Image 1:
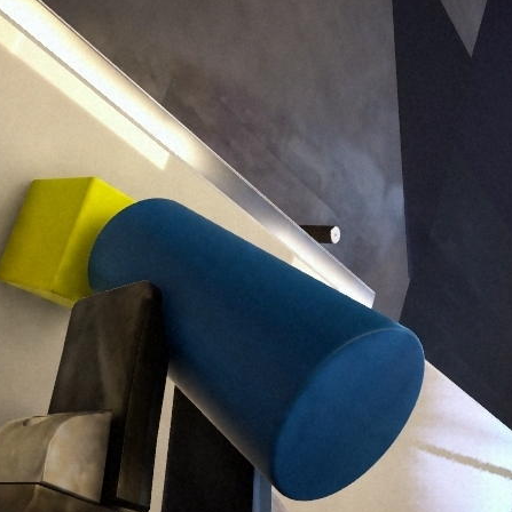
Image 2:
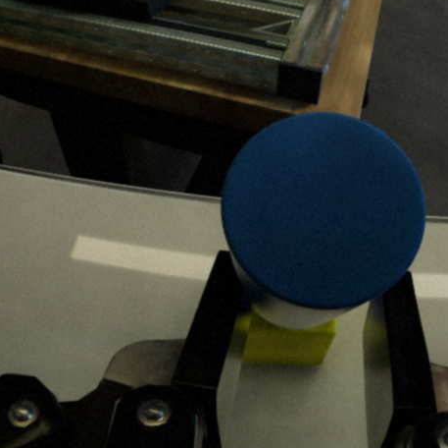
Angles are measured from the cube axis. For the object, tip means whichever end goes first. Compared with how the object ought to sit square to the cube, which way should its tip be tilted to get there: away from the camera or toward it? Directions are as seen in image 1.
Toward it

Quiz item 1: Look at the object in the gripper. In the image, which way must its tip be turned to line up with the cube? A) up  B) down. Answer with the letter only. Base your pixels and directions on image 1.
B

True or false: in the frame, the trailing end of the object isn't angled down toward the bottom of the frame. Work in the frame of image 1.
False

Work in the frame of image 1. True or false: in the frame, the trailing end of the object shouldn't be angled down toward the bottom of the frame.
True

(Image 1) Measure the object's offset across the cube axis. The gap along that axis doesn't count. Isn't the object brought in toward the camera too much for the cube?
No

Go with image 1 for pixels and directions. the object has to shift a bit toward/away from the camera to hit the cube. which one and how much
toward, 3.5 mm

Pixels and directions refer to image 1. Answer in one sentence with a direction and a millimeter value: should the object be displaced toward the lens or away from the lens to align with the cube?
It should be displaced 3.5 mm toward the lens.
